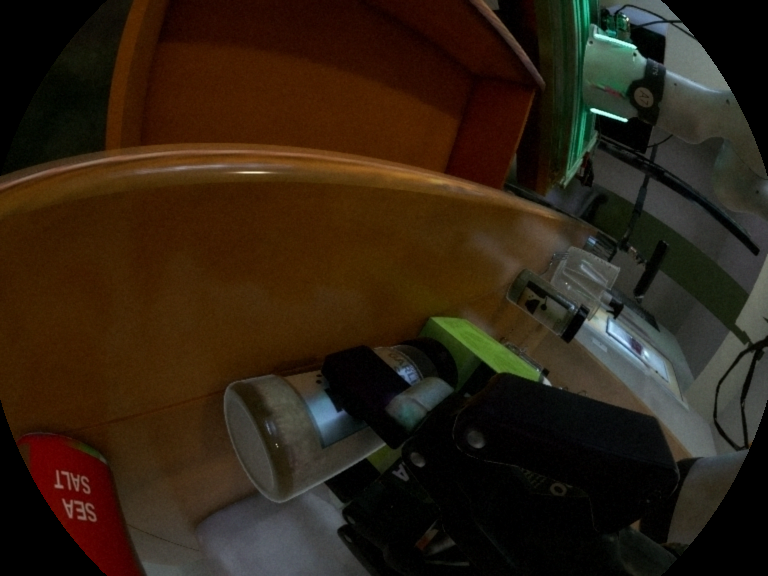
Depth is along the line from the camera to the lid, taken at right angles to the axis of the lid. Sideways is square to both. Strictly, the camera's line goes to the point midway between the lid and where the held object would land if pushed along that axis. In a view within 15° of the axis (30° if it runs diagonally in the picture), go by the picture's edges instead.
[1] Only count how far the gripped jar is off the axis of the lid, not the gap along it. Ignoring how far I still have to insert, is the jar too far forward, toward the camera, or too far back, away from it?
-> It's too far forward.

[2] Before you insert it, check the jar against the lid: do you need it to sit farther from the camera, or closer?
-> Farther

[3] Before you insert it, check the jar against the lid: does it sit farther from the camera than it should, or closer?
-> Closer

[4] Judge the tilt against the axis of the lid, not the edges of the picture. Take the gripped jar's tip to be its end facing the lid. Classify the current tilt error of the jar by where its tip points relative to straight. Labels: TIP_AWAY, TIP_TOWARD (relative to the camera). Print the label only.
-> TIP_AWAY

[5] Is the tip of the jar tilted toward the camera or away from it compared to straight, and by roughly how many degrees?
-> Away from the camera, 6°

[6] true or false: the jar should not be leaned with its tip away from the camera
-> true
